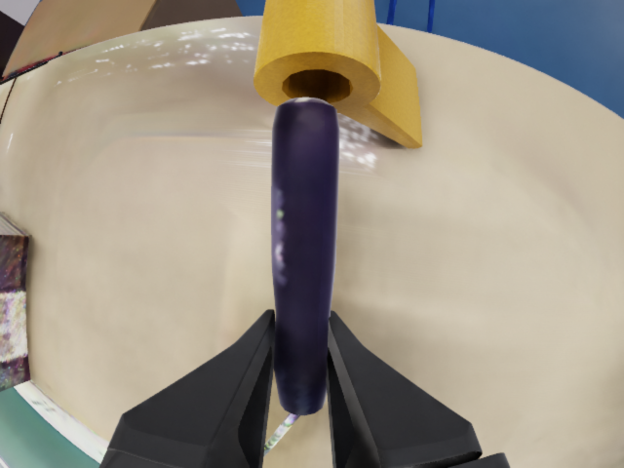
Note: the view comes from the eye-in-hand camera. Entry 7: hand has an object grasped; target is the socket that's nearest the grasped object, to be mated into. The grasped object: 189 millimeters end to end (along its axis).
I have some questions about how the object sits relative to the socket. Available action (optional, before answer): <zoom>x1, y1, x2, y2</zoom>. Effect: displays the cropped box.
<zoom>110, 10, 450, 350</zoom>
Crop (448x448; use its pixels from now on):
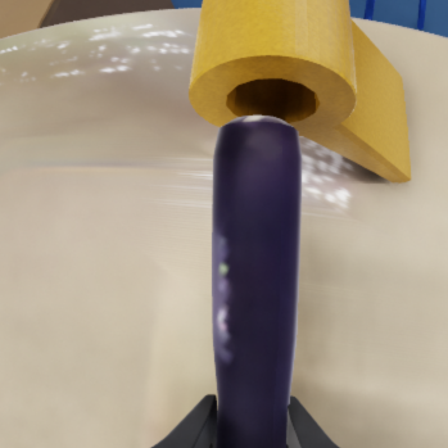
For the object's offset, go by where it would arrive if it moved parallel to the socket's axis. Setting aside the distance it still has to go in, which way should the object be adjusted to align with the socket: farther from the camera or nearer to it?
Farther
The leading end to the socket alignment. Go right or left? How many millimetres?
3 mm right
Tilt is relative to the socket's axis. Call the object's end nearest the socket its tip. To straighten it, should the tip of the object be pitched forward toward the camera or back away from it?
The tip should be pitched back away from the camera.
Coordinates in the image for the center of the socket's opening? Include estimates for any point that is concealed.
(272, 103)
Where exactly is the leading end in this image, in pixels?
(258, 121)
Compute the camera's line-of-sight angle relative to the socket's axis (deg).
60
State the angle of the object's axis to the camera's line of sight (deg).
76
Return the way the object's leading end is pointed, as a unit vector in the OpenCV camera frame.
[0.03, -0.98, -0.21]
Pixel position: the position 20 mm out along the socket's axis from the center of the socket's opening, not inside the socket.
(270, 173)
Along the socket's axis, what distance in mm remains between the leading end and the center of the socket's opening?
7 mm
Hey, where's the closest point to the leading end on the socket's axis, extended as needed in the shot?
(271, 125)
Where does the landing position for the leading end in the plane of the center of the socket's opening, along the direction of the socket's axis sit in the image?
(259, 99)
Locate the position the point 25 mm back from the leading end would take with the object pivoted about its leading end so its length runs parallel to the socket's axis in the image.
(254, 216)
